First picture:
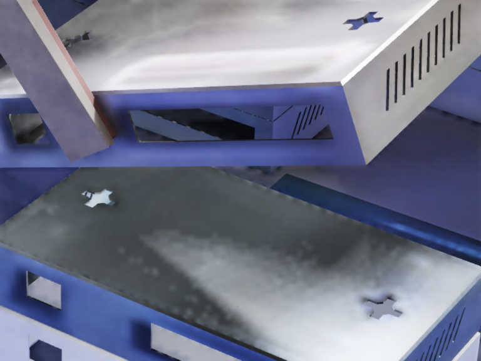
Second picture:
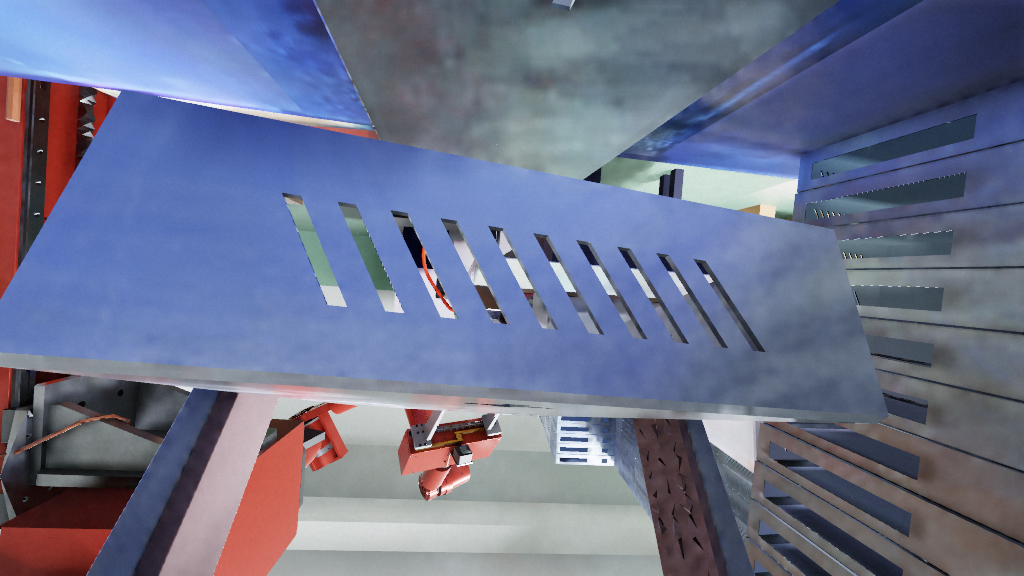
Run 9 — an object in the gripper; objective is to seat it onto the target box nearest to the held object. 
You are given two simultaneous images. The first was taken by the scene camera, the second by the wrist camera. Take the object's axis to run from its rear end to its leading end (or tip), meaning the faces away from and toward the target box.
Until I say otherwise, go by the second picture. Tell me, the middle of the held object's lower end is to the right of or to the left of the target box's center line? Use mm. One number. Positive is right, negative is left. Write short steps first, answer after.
Leading end at (471, 322), target box at (505, 128)
Gap along the axis ≈ 66.4 mm
Pushed straight on, it lands at (486, 126)
Its miss has a component of 19.7 px left
Scale that way ≈ 2.97 px/mm
Offset = 19.7 / 2.97 = 6.6 mm
So: -6.6

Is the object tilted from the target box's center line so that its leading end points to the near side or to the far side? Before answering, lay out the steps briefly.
If it were straight, the object would be seen about 97° from end-on
It's seen about 76° from end-on
Its rear end leans 97 - 76 = 21° to the near side, so its leading end points to the far side
So: Far side

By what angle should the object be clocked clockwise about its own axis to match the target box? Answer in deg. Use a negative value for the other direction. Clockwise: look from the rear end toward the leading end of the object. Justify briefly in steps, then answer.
Across its leading end, its midline runs from (326, 307) to (596, 336)
Matched to the target box, that would run from (327, 307) to (597, 335)
So it's rolled about 1° clockwise
So: -1

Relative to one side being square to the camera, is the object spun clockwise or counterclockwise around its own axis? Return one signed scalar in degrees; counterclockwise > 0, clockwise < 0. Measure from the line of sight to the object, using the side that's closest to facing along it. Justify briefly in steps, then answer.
Across its leading end, its midline runs from (326, 307) to (596, 336)
Square to the camera, that would run from (330, 311) to (601, 333)
So it's rolled about 6° clockwise
So: -6
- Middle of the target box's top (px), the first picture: (234, 251)
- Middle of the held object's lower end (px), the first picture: (234, 104)
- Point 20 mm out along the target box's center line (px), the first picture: (237, 206)
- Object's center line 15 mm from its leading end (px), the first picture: (222, 65)
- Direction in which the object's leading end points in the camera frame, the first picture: [0.29, 0.88, 0.38]
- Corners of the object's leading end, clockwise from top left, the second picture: (122, 89), (833, 229), (534, 364), (366, 349)
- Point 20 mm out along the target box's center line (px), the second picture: (501, 188)
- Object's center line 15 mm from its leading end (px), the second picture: (467, 367)
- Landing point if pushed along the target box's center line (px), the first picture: (227, 261)

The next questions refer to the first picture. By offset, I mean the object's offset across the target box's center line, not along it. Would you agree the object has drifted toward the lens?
Yes

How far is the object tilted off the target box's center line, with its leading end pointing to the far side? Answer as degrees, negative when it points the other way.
-9

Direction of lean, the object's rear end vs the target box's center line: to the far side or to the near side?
Far side
